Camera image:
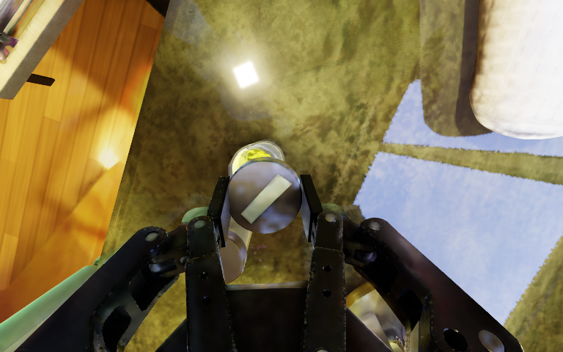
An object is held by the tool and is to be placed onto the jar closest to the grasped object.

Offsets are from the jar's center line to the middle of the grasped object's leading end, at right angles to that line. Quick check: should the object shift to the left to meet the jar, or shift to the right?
It should shift to the left.

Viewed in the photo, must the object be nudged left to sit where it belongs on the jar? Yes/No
Yes

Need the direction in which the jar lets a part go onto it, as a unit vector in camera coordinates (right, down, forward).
[0.00, -0.18, 0.98]

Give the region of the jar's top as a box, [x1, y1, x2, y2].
[228, 147, 278, 197]

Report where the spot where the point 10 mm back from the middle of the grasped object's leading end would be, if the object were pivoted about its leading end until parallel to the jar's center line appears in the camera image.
(264, 196)

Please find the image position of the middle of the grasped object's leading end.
(265, 192)

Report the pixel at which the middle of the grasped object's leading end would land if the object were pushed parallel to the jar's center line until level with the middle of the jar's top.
(268, 181)

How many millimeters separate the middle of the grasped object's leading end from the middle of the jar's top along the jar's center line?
Unclear from nearly end-on: about 16 to 35 mm. A look from the side would help.

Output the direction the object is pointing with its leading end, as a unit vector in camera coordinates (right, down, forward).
[-0.03, -0.20, 0.98]

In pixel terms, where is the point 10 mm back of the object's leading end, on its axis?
(265, 196)

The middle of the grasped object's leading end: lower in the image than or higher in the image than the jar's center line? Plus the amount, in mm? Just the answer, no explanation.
7.1 mm lower

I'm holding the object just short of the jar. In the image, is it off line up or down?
down

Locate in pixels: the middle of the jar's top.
(253, 172)

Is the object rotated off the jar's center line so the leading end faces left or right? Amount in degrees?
2° left
